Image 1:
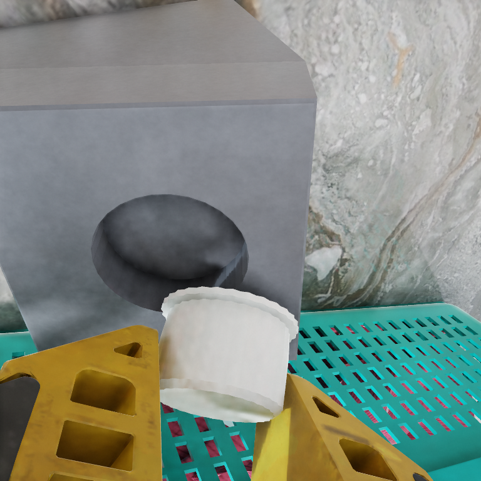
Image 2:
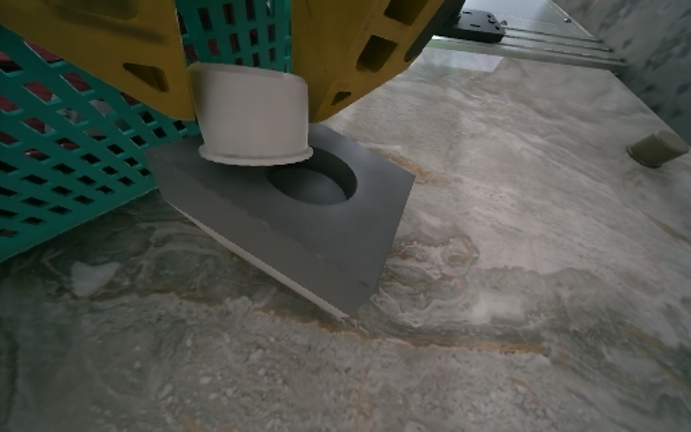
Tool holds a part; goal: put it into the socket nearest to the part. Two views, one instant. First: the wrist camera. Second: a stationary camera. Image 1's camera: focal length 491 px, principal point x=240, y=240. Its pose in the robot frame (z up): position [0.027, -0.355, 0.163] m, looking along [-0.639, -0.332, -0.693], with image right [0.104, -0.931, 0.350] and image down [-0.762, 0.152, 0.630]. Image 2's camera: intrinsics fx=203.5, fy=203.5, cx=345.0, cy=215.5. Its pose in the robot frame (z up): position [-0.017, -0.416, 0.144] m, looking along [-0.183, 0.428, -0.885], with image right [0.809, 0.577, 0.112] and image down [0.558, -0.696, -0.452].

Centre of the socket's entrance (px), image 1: x=170, y=259
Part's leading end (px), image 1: x=230, y=317
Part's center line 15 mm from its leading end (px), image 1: x=218, y=379
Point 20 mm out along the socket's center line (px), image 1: x=160, y=324
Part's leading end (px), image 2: x=261, y=151
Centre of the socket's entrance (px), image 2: x=313, y=171
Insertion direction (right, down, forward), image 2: [-0.32, 0.65, 0.69]
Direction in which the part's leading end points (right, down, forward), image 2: [-0.08, 0.87, 0.48]
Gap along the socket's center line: 0.0065 m
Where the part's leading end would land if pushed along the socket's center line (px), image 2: x=260, y=167
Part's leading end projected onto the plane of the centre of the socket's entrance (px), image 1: x=230, y=298

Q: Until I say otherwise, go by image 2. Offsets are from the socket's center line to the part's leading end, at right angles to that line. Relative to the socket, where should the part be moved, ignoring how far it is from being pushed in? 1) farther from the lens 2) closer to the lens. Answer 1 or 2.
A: 1

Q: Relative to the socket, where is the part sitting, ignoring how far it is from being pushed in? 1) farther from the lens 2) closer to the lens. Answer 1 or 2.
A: 2

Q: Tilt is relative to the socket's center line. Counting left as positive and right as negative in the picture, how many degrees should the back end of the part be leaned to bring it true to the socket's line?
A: -11°

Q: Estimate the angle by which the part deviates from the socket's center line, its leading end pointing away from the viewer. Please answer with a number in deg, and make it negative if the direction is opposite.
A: -19

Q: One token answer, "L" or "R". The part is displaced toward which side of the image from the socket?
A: L

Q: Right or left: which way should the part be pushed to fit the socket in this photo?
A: It should be pushed to the right.
